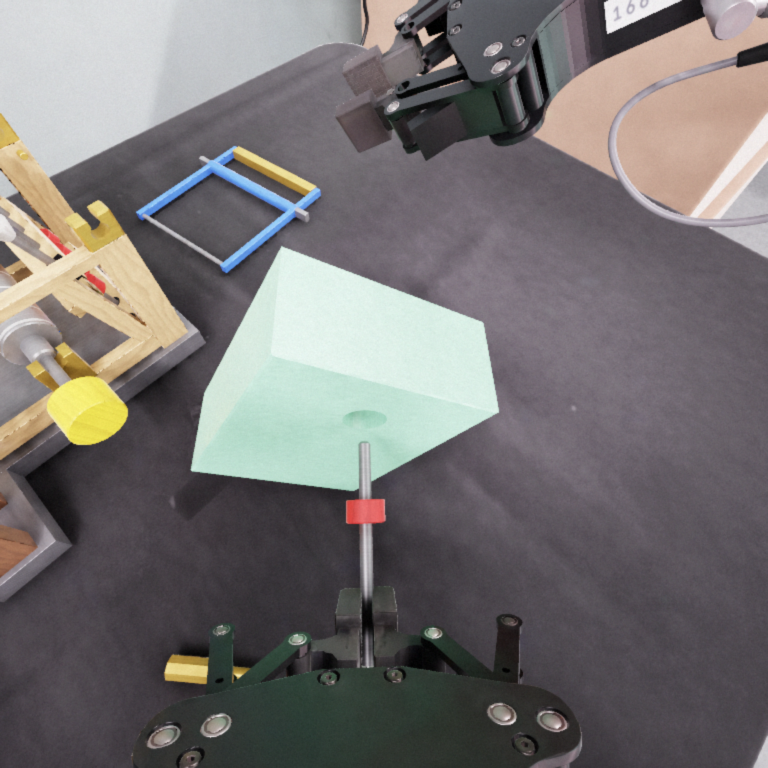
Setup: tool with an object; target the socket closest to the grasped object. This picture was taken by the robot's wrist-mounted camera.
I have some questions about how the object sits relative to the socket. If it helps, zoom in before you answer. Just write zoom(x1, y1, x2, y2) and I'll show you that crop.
zoom(230, 350, 440, 560)
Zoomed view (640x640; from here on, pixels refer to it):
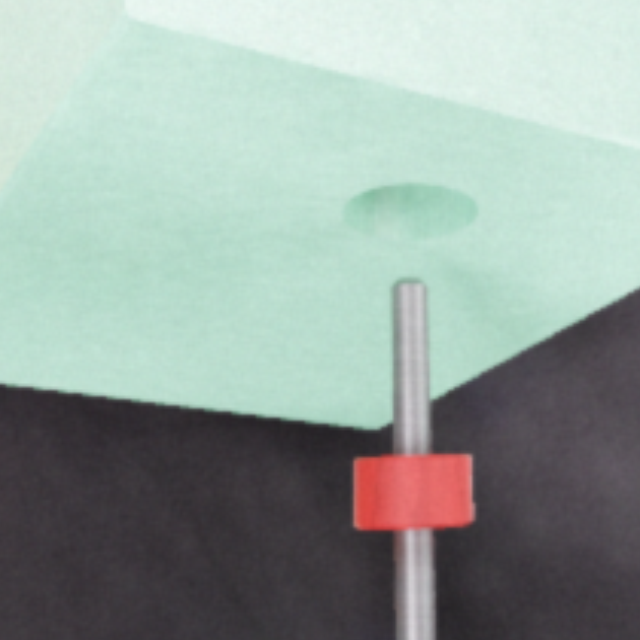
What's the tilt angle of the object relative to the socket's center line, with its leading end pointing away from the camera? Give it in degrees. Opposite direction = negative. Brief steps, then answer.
If it were straight, the object would be seen about 68° from end-on
It's seen about 83° from end-on
Its rear end leans 83 - 68 = 15° away from the camera, so its leading end points toward the camera
Final answer: -15
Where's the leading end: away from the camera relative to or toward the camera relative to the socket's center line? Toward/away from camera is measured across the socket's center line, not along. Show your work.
Leading end at (409, 279), socket at (410, 213)
Gap along the axis ≈ 7.6 mm
Pushed straight in, it lands at (408, 222)
Its miss has a component of 9.0 px away from the camera
Scale that way ≈ 3.29 px/mm
Offset = 9.0 / 3.29 = 2.7 mm
Final answer: Away
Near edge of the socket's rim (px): (409, 183)
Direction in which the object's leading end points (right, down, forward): [-0.03, -0.97, 0.25]
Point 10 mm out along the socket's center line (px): (411, 289)
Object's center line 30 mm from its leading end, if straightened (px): (413, 530)
